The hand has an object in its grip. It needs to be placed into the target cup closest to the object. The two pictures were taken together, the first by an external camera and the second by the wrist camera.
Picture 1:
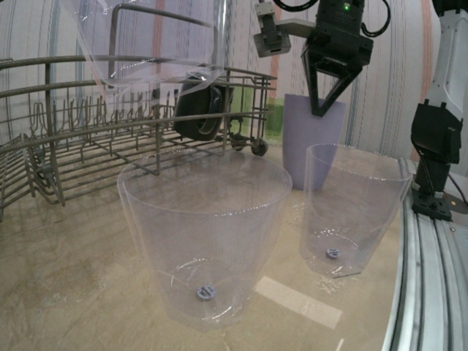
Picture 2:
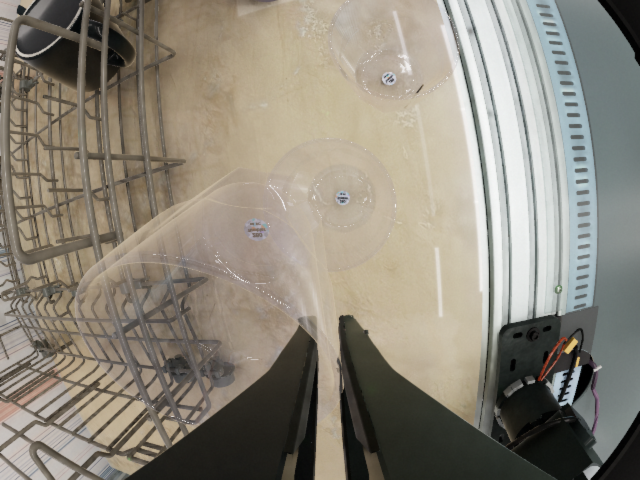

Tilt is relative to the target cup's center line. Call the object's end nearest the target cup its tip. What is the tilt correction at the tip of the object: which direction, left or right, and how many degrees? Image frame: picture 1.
Left, 13.1°

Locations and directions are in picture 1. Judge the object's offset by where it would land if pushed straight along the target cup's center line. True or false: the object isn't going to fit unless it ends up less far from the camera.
True

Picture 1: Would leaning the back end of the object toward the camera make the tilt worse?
Yes

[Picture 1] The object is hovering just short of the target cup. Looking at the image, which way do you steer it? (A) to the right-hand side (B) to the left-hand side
A
